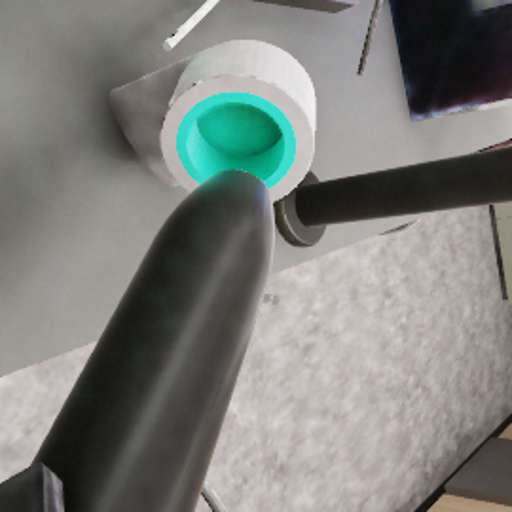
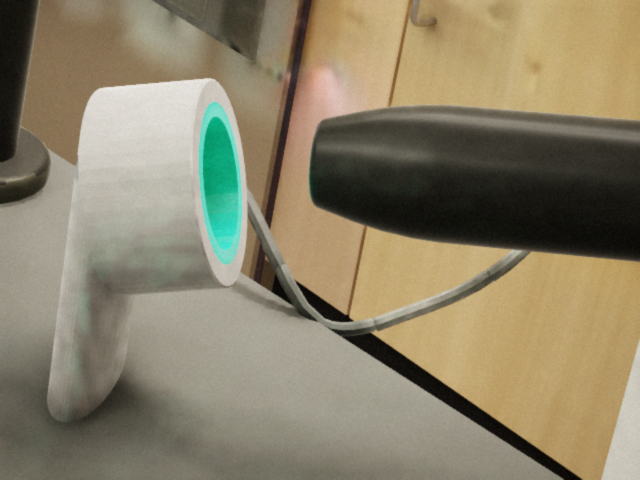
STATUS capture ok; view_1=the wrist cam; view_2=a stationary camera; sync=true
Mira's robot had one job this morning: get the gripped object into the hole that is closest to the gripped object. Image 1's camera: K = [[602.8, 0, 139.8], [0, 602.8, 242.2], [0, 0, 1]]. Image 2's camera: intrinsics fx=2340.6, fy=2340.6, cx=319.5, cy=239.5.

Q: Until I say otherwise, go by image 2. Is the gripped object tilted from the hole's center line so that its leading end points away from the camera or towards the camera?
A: Towards
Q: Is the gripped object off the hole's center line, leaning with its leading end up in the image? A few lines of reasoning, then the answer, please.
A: Leading end at x=315, y=162
50 mm back along its center line: x=491, y=177
If it were straight, that would be at x=490, y=148
The difference has a component of 29.4 px down in the image
At about 3.59 px/mm, that's 29.4 / 3.59 = 8.2 mm
Its rear end leans asin(8.2 / 50) = 9° that way, so its leading end points up in the image
Answer: Yes
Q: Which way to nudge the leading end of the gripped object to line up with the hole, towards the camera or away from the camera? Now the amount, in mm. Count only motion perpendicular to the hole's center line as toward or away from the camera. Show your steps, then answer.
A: Image 2: leading end at x=315, y=162, hole at x=221, y=183
Image 1: leading end at x=238, y=195, hole at x=234, y=147
Let g be the gap along the axis, d the offset away from image 2's camera, and s the offset downward in image 2
s ≈ -3.7 mm
In image 2 it looks 27.1 mm out along the axis: 0.97 g + 0.25 d = 27.1
In image 1 it looks 16.5 mm out along the axis: 0.52 g + 0.82 d + 0.26 s = 16.5
Solving: g = 26.8 mm, d = 4.3 mm
Answer: 4.3 mm towards
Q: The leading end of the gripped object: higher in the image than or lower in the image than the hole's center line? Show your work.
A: Leading end at x=315, y=162, hole at x=221, y=183
Gap along the axis ≈ 26.9 mm
Pushed straight in, it lands at x=224, y=169
Its miss has a component of 13.1 px up in the image
Scale that way ≈ 3.52 px/mm
Offset = 13.1 / 3.52 = 3.7 mm
Answer: Higher
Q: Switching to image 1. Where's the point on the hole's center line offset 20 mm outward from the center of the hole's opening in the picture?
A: x=228, y=175
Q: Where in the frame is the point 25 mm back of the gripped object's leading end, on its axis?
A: x=218, y=241
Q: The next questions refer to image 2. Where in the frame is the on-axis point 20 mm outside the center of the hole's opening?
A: x=289, y=177
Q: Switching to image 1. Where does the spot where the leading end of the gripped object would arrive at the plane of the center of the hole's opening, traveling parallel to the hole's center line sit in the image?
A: x=245, y=156
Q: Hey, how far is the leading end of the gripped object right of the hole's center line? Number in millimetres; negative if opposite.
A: 4.8
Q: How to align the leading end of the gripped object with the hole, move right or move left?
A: Left
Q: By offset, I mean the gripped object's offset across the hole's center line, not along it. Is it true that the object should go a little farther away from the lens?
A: No
